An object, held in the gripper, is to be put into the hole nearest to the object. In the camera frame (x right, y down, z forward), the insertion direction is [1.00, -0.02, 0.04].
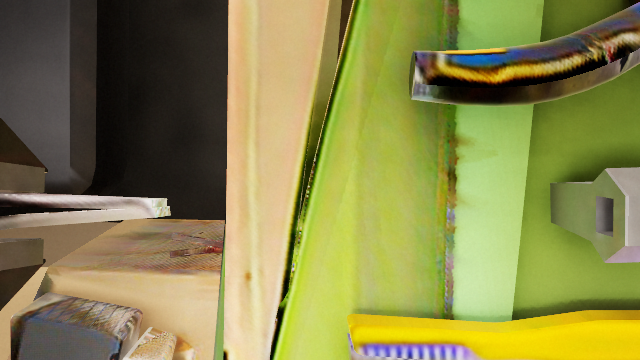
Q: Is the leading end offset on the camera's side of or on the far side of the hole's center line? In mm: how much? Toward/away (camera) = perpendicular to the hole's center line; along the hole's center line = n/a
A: 6 mm to the camera's side
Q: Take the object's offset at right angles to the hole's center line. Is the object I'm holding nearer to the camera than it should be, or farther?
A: It's nearer than it should be.
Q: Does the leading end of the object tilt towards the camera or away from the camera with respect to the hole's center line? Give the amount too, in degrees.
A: 20.4 degrees towards
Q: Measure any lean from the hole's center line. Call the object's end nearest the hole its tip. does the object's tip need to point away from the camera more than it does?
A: yes
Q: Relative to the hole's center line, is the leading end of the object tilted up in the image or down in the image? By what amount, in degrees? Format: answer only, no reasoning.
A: 0.1 degrees up
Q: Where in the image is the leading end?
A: (162, 207)
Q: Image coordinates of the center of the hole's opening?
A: (604, 215)
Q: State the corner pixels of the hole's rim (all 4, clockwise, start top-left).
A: (596, 195), (613, 198), (613, 237), (595, 231)
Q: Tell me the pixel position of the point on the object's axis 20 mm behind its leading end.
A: (85, 210)
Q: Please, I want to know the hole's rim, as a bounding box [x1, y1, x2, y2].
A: [595, 195, 613, 237]
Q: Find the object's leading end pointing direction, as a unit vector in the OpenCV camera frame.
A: [0.95, -0.04, -0.31]
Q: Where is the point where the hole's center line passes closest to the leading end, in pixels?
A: (168, 227)
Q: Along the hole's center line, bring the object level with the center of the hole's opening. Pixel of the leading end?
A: (616, 196)
